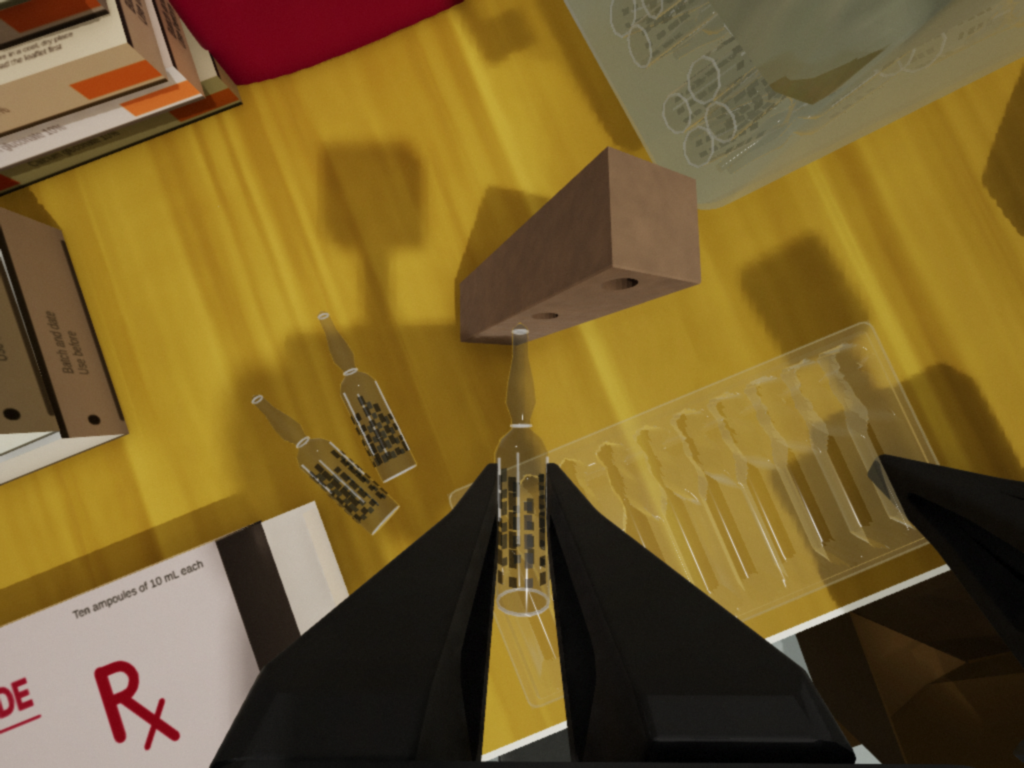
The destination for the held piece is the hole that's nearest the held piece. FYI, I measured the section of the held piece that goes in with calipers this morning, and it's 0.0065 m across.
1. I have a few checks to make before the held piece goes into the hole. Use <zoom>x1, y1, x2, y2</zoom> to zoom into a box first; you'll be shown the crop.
<zoom>450, 290, 580, 420</zoom>
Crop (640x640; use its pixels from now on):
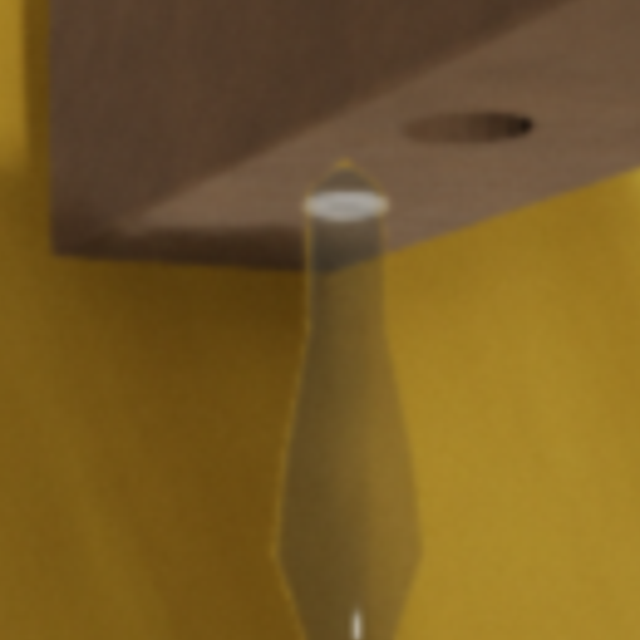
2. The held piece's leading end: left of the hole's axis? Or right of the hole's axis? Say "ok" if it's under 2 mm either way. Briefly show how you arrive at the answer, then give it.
Leading end at (345, 159), hole at (466, 128)
Gap along the axis ≈ 2.9 mm
Pushed straight in, it lands at (343, 113)
Its miss has a component of 122.2 px left
Scale that way ≈ 15.51 px/mm
Offset = 122.2 / 15.51 = 7.9 mm
So: left
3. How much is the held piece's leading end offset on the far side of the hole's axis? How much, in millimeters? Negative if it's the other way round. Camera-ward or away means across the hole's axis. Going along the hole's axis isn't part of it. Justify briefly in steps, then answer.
Leading end at (345, 159), hole at (466, 128)
Gap along the axis ≈ 2.9 mm
Pushed straight in, it lands at (343, 113)
Its miss has a component of 19.7 px toward the camera
Scale that way ≈ 3.78 px/mm
Offset = 19.7 / 3.78 = 5.2 mm
So: -5.2
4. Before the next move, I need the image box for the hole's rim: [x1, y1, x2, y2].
[399, 112, 533, 144]
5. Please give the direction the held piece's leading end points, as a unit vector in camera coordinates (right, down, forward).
[-0.01, -1.00, 0.07]
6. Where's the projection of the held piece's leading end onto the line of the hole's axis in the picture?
(467, 172)
